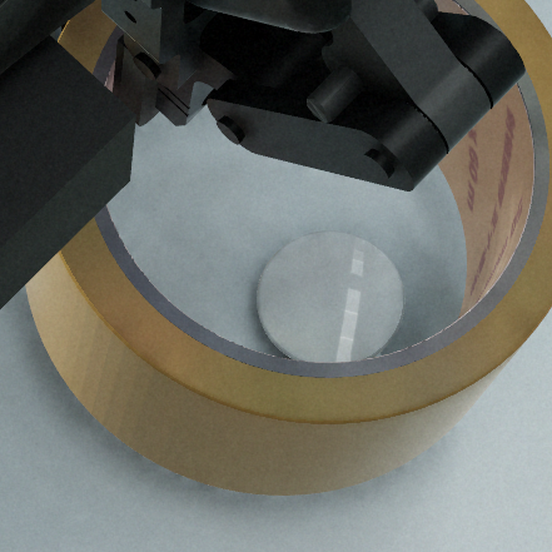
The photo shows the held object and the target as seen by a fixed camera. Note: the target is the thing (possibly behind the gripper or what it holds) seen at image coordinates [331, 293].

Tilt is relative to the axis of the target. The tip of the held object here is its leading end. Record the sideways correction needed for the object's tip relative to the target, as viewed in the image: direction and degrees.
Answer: Right, 7°
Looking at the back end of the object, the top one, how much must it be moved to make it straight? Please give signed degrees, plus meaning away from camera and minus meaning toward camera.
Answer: +4°
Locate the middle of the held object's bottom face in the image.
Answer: (274, 252)
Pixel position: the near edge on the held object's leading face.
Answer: (256, 496)
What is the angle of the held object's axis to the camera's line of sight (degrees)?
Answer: 20 deg
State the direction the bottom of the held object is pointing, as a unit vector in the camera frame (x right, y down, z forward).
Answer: [-0.18, 0.28, 0.94]
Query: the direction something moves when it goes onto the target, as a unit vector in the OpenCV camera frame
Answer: [-0.05, 0.35, 0.94]
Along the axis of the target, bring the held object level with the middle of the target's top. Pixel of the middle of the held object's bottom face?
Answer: (273, 291)
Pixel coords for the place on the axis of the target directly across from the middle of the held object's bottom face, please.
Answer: (335, 254)
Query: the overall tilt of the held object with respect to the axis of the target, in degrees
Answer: 8 deg
